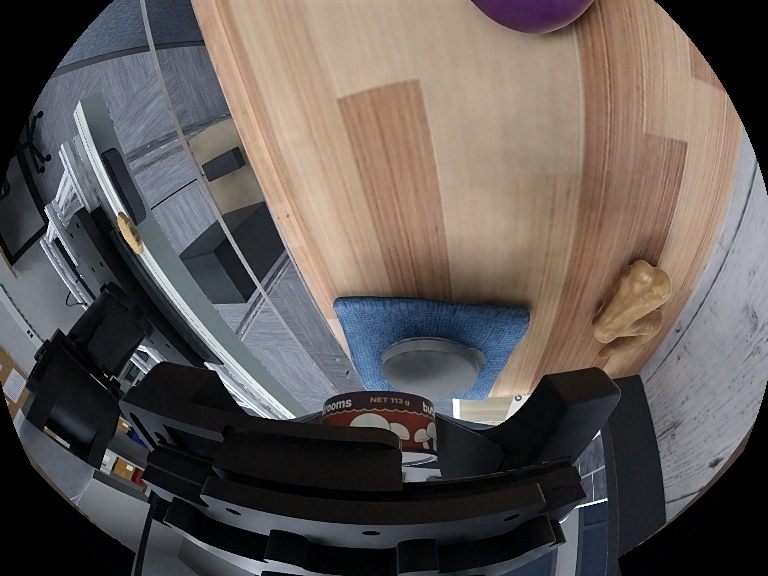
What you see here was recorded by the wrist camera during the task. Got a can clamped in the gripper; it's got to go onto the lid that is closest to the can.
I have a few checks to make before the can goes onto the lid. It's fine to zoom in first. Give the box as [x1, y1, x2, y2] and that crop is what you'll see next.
[220, 230, 540, 550]
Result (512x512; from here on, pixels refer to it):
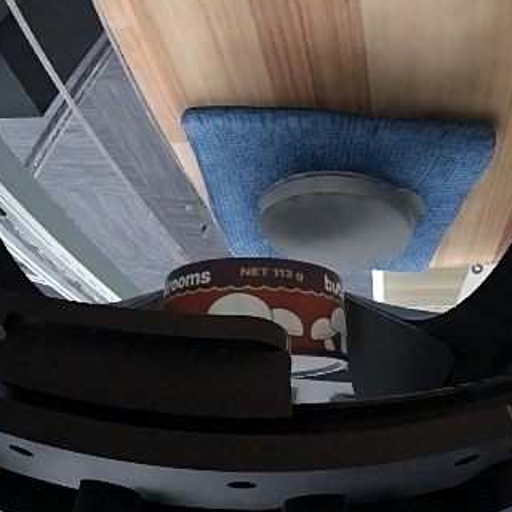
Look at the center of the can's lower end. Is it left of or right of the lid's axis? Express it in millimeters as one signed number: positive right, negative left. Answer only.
-27.4
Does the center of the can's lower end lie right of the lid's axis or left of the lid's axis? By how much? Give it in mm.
Left, 27.4 mm
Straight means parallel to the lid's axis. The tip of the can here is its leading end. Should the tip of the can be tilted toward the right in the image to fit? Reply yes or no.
yes
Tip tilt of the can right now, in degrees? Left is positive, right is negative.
+10°
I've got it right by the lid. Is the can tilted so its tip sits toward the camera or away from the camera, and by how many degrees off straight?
Tip toward the camera, 3°
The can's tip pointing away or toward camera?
toward
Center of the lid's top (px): (334, 237)
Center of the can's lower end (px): (253, 289)
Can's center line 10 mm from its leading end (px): (253, 315)
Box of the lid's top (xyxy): [258, 192, 413, 269]
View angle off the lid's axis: 61°
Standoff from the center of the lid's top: 27.8 mm
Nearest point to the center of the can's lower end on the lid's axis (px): (327, 300)
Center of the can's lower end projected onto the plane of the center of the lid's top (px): (267, 227)
